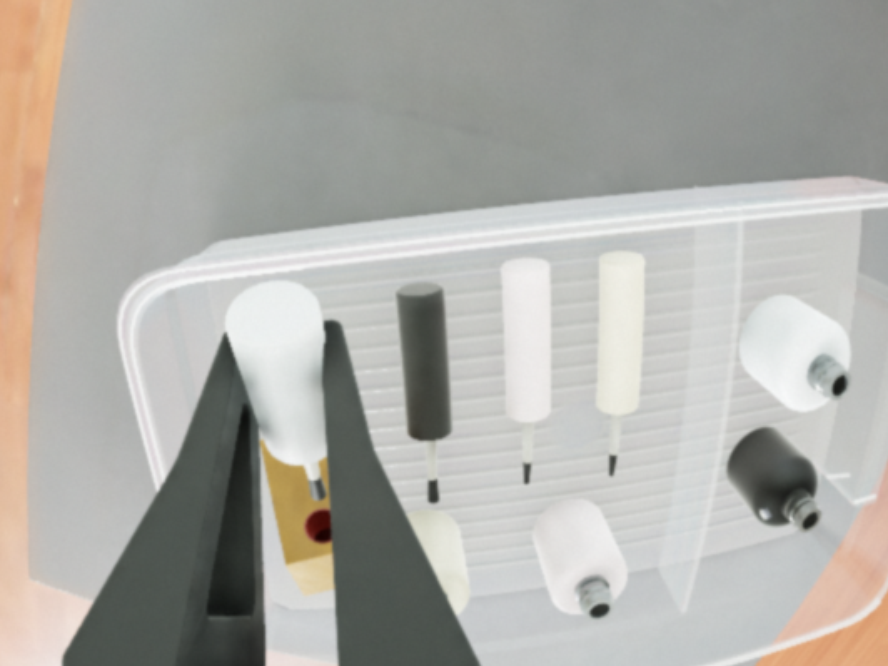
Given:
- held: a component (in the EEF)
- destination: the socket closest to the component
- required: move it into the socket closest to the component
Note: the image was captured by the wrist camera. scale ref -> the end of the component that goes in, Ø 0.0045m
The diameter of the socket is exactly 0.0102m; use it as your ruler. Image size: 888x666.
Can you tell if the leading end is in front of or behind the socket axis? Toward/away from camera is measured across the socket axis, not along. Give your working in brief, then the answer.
Leading end at [318, 493], socket at [323, 525]
Gap along the axis ≈ 17.5 mm
Pushed straight in, it lands at [326, 516]
Its miss has a component of 7.5 px away from the viewer
Scale that way ≈ 3.06 px/mm
Offset = 7.5 / 3.06 = 2.5 mm
So: Behind

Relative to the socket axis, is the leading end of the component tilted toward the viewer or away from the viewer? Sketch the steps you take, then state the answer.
If it were straight, the component would be seen about 25° from end-on
It's seen about 30° from end-on
Its rear end leans 30 - 25 = 5° away from the viewer, so its leading end points toward the viewer
So: Toward

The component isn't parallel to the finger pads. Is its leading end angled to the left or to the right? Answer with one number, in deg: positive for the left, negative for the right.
0

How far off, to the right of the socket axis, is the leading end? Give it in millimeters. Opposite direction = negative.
1.8

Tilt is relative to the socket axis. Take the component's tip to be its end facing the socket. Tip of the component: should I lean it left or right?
Right.

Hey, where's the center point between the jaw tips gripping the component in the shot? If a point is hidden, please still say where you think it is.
[286, 335]

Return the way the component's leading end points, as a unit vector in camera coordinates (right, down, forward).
[0.17, 0.71, 0.68]

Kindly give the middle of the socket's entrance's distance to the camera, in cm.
19.7 cm

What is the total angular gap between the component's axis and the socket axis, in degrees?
5 degrees
